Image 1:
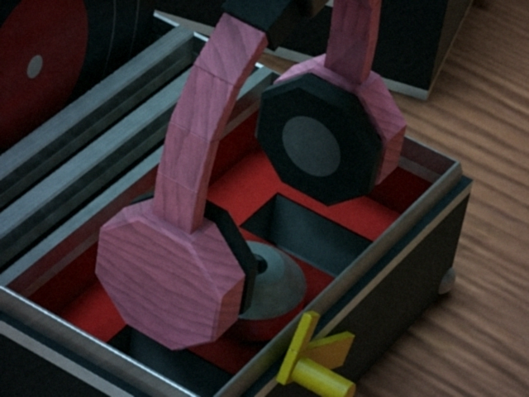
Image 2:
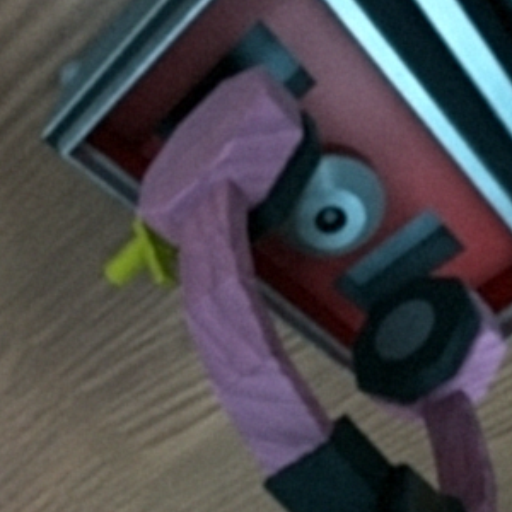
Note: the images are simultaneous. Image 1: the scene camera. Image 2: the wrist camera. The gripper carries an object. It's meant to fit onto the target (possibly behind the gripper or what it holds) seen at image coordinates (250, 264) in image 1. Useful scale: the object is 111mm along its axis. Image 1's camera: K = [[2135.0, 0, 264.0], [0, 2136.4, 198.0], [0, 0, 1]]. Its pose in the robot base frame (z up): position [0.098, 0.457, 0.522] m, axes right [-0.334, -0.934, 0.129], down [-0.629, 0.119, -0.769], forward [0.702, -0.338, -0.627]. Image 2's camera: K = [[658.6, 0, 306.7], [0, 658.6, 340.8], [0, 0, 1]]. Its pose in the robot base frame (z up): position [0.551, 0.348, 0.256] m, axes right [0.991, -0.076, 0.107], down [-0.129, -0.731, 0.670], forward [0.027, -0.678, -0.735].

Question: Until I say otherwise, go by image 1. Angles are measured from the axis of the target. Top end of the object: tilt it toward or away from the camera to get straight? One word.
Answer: away
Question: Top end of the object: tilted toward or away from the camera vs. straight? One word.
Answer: toward
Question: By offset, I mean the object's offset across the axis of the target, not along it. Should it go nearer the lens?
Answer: No
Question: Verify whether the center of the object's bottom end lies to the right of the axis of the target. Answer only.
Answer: no
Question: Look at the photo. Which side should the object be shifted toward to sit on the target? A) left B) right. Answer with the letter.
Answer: B
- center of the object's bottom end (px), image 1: [247, 247]
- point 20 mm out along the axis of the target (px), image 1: [258, 216]
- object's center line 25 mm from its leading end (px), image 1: [257, 188]
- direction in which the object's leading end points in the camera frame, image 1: [-0.13, 0.75, 0.65]
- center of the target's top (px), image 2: [331, 220]
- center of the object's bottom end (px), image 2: [330, 228]
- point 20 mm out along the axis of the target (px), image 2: [339, 255]
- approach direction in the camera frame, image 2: [-0.11, -0.67, 0.73]
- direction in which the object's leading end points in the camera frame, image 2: [-0.07, -0.67, 0.74]
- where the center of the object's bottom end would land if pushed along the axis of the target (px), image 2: [327, 213]
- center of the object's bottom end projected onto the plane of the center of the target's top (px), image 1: [244, 267]
